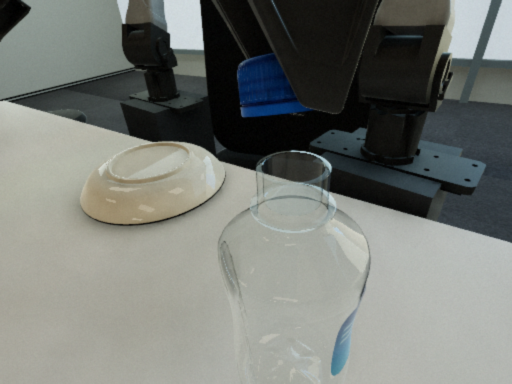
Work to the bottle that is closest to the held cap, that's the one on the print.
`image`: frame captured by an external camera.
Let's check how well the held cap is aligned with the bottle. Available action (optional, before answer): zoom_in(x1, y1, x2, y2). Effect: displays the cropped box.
zoom_in(210, 70, 370, 230)
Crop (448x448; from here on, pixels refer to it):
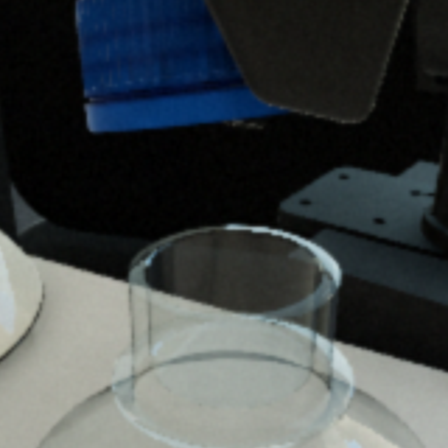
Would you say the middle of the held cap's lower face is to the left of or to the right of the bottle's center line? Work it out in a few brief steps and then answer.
Bottom at (220, 115), bottle at (232, 268)
Gap along the axis ≈ 18.0 mm
Pushed straight on, it lands at (219, 249)
Its miss has a component of 12.9 px left
Scale that way ≈ 7.77 px/mm
Offset = 12.9 / 7.77 = 1.7 mm
Answer: left
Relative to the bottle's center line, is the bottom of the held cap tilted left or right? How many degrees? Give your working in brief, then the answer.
Bottom at (220, 115)
10 mm back along its center line: (213, 27)
If it were straight, that would be at (221, 29)
The difference has a component of 7.9 px left
At about 8.72 px/mm, that's 7.9 / 8.72 = 0.9 mm
Its back end leans asin(0.9 / 10) = 5° that way, so its bottom points right
Answer: right, 5°
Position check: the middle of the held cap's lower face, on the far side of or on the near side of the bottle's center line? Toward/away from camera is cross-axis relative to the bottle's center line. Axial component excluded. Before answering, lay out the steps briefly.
Bottom at (220, 115), bottle at (232, 268)
Gap along the axis ≈ 18.0 mm
Pushed straight on, it lands at (219, 249)
Its miss has a component of 19.2 px to the far side
Scale that way ≈ 3.6 px/mm
Offset = 19.2 / 3.6 = 5.3 mm
Answer: far side
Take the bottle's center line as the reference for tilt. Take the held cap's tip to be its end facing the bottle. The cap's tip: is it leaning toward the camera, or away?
toward
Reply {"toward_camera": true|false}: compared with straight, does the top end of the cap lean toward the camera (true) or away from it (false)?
{"toward_camera": false}
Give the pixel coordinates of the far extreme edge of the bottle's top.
(232, 223)
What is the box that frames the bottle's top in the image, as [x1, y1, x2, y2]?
[128, 223, 340, 324]
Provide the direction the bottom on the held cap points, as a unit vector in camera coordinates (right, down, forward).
[0.11, 0.95, 0.28]
